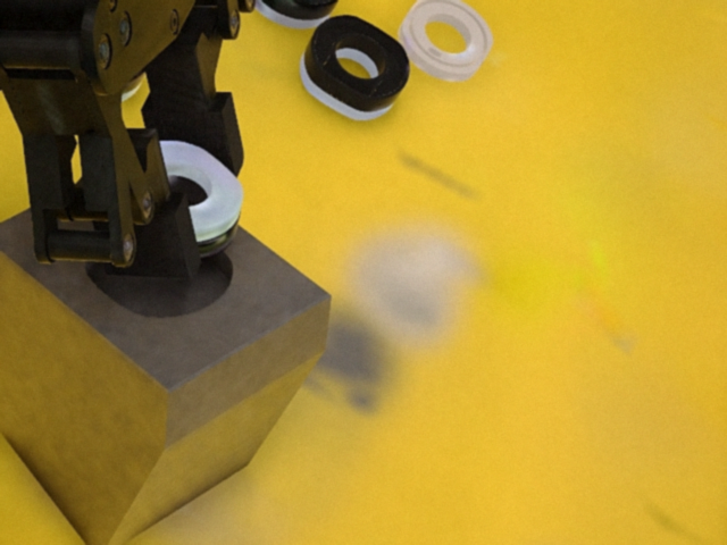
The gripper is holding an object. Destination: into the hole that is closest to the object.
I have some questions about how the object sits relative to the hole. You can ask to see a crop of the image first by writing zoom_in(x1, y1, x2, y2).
zoom_in(40, 80, 310, 350)
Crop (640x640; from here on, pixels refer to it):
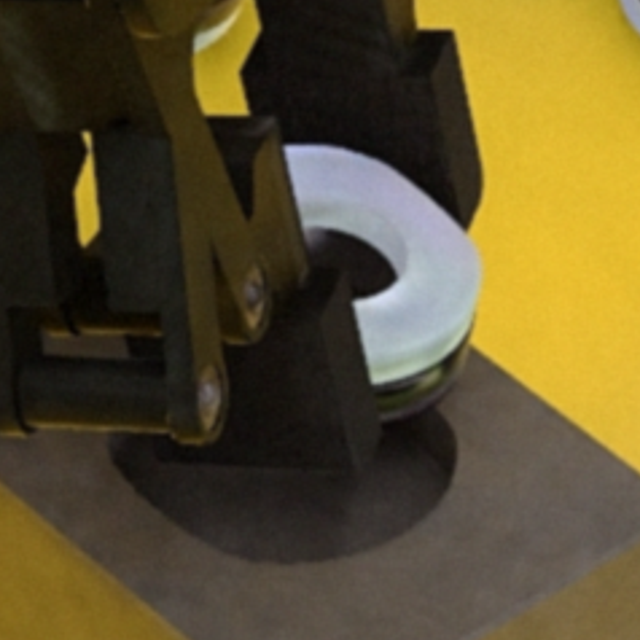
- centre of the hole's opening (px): (282, 443)
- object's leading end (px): (313, 329)
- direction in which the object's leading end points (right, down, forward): [-0.21, 0.71, 0.68]
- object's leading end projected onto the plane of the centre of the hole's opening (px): (311, 359)
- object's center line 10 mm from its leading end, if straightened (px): (317, 242)

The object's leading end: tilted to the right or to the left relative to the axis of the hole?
left

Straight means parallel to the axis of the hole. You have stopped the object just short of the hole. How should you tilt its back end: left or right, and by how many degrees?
Left, 7°

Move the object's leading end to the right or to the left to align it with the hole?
left

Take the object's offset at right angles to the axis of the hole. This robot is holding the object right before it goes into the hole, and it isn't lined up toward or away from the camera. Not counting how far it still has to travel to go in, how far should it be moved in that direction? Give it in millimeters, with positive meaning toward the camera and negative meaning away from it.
+11.4 mm
